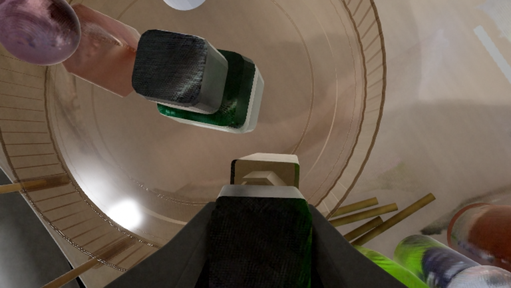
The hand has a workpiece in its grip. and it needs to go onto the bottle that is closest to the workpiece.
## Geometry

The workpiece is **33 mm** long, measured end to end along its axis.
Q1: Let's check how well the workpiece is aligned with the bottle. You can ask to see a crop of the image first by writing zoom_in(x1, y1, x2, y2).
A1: zoom_in(180, 108, 360, 288)
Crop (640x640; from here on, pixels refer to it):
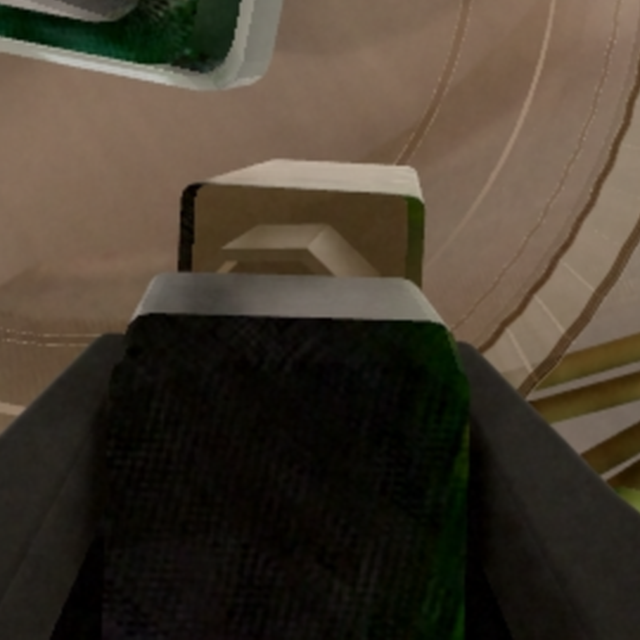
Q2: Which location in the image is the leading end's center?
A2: (280,428)
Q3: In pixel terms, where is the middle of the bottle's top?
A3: (266,353)
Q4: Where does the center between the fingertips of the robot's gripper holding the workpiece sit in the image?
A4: (283,388)
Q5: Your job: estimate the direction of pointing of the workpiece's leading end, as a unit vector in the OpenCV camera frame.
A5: [0.00, 0.01, 1.00]
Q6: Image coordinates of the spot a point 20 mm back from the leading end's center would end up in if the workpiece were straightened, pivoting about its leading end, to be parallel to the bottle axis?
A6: (253,486)
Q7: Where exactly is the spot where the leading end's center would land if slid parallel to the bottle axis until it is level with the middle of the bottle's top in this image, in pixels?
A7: (284,419)
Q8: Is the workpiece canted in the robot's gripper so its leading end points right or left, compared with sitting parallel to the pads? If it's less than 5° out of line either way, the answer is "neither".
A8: neither
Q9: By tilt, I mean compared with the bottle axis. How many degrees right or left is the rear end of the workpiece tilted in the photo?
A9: 7.3° right.
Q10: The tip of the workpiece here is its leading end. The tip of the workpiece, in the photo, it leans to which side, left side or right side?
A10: left
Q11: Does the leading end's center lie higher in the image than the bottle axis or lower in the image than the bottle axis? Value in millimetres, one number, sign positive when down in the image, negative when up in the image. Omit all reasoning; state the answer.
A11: +6.9
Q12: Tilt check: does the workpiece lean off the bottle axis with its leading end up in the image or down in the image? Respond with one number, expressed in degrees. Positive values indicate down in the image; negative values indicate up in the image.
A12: +0.8
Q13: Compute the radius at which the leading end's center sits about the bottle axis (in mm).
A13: 7.1
